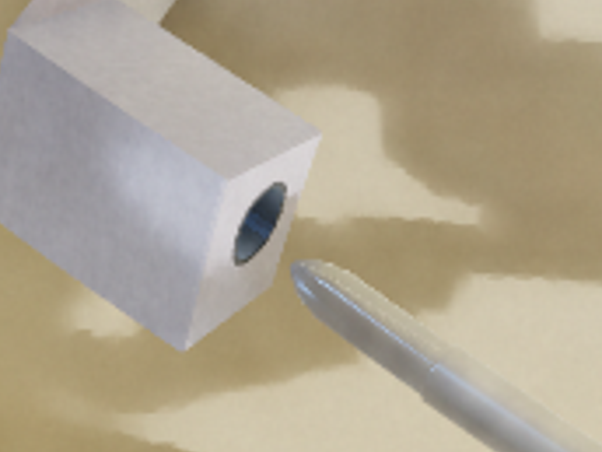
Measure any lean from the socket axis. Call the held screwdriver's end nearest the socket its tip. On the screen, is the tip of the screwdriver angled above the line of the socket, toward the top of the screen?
Yes
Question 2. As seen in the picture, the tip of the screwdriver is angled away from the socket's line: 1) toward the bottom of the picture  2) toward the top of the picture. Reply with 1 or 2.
2
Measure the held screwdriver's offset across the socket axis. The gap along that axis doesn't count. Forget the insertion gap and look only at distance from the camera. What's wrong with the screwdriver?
Too close to the camera.
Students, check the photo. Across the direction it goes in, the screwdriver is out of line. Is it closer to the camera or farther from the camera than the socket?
Closer
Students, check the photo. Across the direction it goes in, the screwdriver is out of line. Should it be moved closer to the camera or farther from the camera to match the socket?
Farther
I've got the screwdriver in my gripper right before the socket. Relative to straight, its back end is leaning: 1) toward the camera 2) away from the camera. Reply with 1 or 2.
1
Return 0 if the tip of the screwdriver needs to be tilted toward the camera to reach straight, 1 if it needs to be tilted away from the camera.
0
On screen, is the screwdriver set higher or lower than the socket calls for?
lower
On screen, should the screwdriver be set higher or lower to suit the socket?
higher
